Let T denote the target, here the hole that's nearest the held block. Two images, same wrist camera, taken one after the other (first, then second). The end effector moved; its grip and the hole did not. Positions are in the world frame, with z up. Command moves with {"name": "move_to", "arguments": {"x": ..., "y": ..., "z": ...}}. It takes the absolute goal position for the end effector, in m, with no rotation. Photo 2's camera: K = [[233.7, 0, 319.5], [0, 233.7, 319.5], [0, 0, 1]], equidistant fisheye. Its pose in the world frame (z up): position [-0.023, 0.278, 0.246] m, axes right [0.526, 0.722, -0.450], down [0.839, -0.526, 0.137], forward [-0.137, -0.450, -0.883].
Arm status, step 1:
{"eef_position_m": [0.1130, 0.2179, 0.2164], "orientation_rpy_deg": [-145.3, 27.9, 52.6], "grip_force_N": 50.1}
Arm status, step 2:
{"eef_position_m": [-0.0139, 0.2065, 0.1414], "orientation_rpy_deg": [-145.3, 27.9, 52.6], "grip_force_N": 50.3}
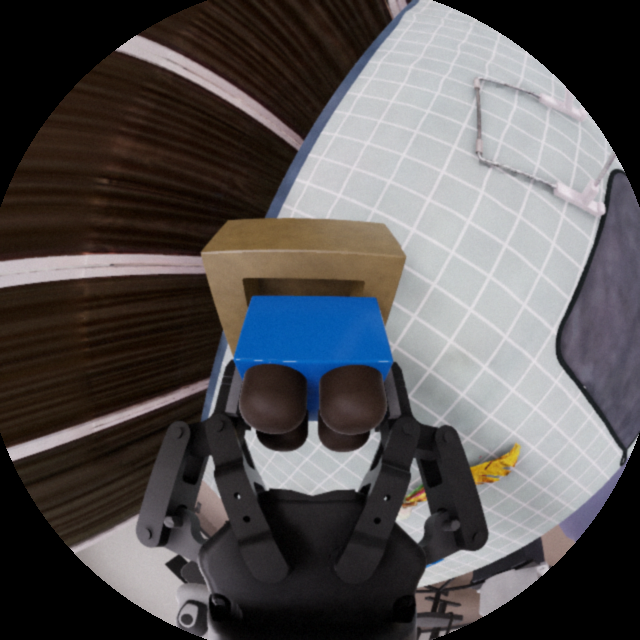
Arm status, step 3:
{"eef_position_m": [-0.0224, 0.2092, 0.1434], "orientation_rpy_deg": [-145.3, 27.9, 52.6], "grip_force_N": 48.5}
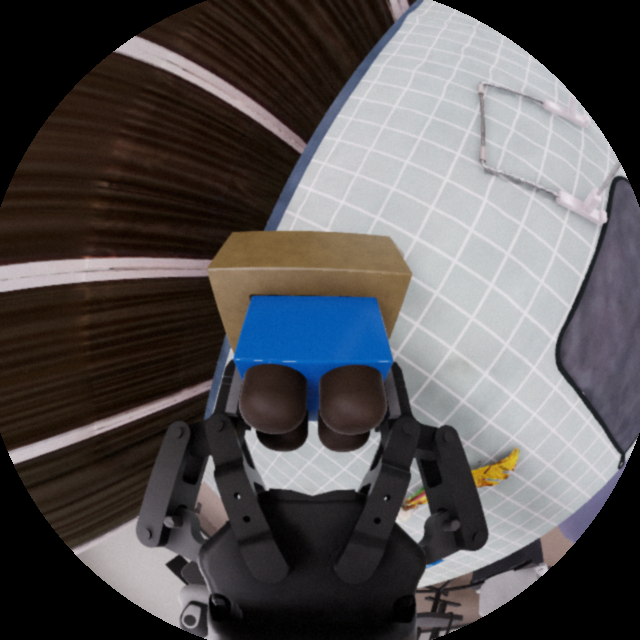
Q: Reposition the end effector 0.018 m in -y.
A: {"name": "move_to", "arguments": {"x": -0.0224, "y": 0.1912, "z": 0.1434}}

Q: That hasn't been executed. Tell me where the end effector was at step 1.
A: [0.1130, 0.2179, 0.2164]

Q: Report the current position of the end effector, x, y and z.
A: [-0.0224, 0.2092, 0.1434]

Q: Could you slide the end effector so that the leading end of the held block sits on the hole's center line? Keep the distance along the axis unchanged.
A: {"name": "move_to", "arguments": {"x": -0.0218, "y": 0.2043, "z": 0.1426}}
